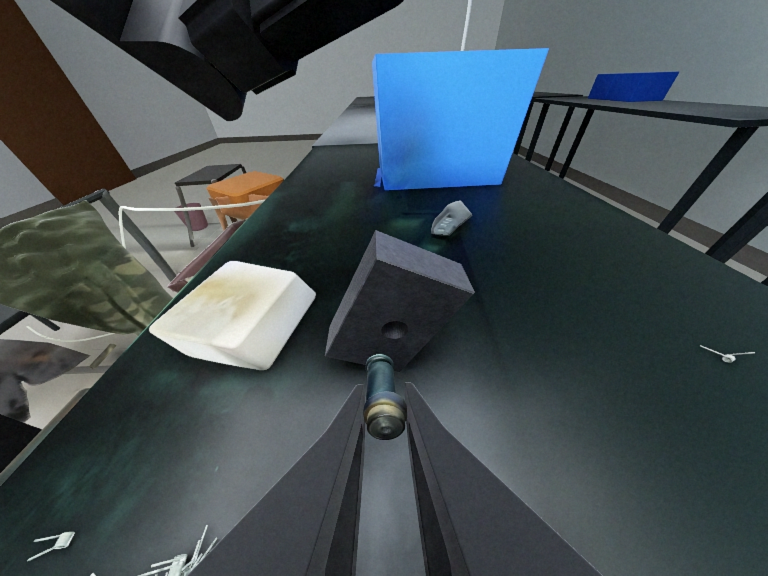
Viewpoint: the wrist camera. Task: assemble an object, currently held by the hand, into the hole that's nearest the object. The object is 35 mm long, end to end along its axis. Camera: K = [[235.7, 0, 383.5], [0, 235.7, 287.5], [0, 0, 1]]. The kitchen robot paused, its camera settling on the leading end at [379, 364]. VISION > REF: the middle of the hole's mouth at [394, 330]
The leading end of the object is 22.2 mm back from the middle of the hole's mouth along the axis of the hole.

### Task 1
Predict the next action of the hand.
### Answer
Tilt the object's rear end 16 degrees away from the camera, pivoting on its leading end. Move the object 10 mm right and 1 mm away from the camera. Then push it straight in.
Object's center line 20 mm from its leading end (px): [380, 397]
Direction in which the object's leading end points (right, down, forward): [-0.04, -0.42, 0.91]
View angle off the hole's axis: 52 degrees
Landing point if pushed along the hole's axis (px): [378, 330]
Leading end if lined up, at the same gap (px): [398, 364]
